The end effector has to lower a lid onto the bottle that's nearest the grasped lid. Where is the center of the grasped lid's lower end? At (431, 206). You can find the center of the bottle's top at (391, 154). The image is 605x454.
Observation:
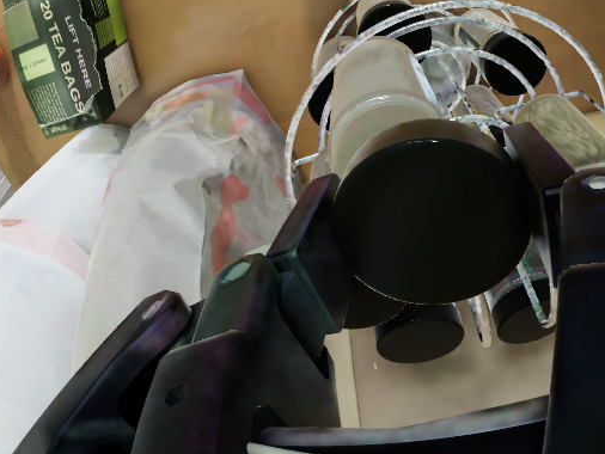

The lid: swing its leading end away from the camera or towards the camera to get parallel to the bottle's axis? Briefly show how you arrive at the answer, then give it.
If it were straight, the lid would be seen about 42° from end-on
It's seen about 32° from end-on
Its rear end leans 42 - 32 = 10° towards the camera, so its leading end points away from the camera
=> Towards
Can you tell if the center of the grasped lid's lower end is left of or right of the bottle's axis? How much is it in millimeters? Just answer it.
7.4 mm right
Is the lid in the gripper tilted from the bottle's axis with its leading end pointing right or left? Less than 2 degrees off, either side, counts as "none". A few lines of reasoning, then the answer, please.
Leading end at (431, 206)
10 mm back along its center line: (431, 230)
If it were straight, that would be at (440, 234)
The difference has a component of 7.1 px left
At about 4.47 px/mm, that's 7.1 / 4.47 = 1.6 mm
Its rear end leans asin(1.6 / 10) = 9° that way, so its leading end points right
=> Right
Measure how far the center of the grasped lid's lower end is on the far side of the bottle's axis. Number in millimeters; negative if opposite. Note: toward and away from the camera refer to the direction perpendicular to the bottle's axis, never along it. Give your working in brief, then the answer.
Leading end at (431, 206), bottle at (391, 154)
Gap along the axis ≈ 38.0 mm
Pushed straight on, it lands at (409, 131)
Its miss has a component of 19.0 px towards the camera
Scale that way ≈ 2.59 px/mm
Offset = 19.0 / 2.59 = 7.3 mm
=> -7.3
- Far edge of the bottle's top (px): (404, 201)
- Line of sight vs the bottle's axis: 33 degrees
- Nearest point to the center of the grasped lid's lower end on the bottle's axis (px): (408, 233)
